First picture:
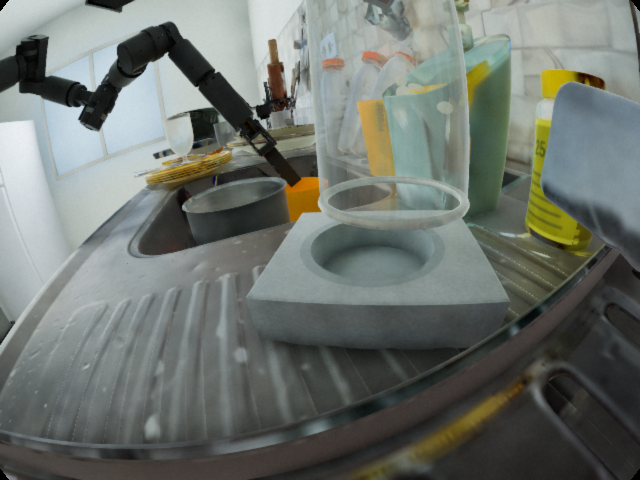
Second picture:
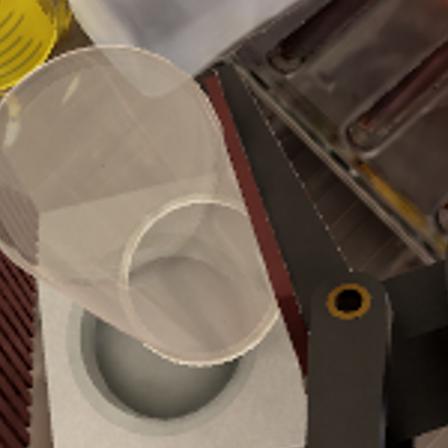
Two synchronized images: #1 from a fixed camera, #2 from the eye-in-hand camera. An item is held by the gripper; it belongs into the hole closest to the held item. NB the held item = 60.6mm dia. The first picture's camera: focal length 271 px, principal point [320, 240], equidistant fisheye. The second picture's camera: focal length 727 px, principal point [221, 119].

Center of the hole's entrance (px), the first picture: [372, 243]
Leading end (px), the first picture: [393, 201]
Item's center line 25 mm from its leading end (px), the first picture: [392, 138]
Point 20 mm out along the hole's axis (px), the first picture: [370, 207]
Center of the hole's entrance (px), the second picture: [161, 329]
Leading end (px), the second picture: [202, 276]
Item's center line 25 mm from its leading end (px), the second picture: [189, 261]
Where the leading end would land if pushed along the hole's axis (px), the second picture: [213, 290]
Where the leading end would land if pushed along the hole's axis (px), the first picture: [393, 266]
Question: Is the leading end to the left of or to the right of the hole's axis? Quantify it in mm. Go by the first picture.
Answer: 10.3 mm right
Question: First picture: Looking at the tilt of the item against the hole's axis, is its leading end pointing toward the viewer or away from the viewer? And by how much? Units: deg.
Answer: 1 degree toward
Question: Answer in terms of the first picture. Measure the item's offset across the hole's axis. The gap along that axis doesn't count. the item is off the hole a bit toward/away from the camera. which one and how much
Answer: toward, 23.1 mm
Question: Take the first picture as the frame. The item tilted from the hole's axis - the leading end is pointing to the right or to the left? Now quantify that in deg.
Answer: 1 degree left
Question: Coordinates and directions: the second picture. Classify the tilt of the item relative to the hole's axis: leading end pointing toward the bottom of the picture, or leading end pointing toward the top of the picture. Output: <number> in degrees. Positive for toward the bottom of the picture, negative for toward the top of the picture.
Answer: +1
